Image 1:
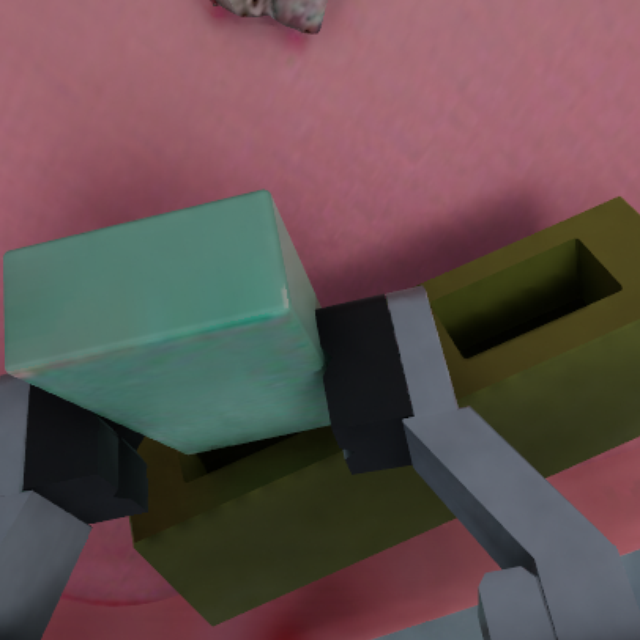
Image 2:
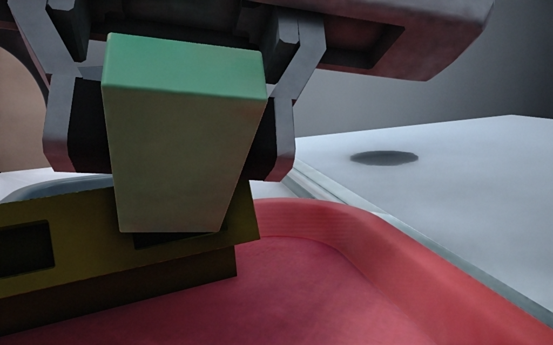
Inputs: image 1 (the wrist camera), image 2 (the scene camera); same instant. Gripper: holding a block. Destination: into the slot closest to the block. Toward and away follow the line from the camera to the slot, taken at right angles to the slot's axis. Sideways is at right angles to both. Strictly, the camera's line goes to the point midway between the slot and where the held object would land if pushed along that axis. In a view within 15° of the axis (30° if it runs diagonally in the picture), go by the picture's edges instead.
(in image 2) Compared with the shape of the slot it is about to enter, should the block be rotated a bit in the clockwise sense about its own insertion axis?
No
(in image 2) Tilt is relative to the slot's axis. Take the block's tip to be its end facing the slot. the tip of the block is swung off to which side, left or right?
right
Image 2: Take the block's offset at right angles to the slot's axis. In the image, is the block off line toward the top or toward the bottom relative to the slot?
Toward the top
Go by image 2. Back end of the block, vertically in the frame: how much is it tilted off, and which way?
22°, up
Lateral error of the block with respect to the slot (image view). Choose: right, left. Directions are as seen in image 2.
Left
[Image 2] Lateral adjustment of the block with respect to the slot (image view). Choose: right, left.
Right
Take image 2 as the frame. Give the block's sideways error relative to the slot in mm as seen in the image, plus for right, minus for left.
-3.3 mm
